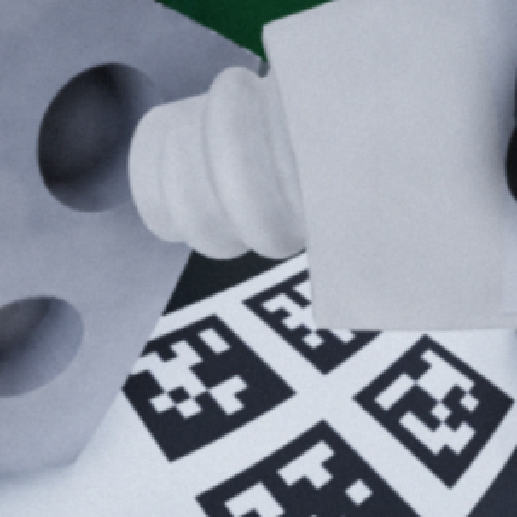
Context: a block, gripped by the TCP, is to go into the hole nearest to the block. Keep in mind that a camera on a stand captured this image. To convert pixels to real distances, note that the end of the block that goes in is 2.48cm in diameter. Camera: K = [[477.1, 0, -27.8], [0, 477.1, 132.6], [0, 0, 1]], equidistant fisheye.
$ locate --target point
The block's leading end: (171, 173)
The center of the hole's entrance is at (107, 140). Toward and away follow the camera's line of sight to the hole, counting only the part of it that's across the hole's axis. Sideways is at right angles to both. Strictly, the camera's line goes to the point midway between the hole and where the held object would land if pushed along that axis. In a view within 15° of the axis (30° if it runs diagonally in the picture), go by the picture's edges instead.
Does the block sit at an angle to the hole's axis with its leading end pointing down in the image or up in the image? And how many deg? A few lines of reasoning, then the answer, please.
Leading end at (171, 173)
30 mm back along its center line: (370, 142)
If it were straight, that would be at (336, 266)
The difference has a component of 129.0 px up in the image
At about 9.3 px/mm, that's 129.0 / 9.3 = 13.9 mm
Its tail end leans asin(13.9 / 30) = 28° that way, so its leading end points down in the image
Answer: down, 28°
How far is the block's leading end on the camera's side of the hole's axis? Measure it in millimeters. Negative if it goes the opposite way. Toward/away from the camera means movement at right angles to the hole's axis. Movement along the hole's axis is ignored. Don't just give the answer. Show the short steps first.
Leading end at (171, 173), hole at (107, 140)
Gap along the axis ≈ 15.8 mm
Pushed straight in, it lands at (114, 143)
Its miss has a component of 7.8 px farther from the camera
Scale that way ≈ 4.61 px/mm
Offset = 7.8 / 4.61 = 1.7 mm
Answer: -1.7
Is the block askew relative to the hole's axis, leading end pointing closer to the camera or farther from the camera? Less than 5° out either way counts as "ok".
ok
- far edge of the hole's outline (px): (157, 167)
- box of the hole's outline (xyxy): [37, 63, 167, 212]
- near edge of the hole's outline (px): (46, 109)
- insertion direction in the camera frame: [-0.28, -0.26, 0.93]
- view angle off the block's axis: 54°
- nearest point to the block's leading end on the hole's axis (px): (163, 170)
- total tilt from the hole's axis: 28°
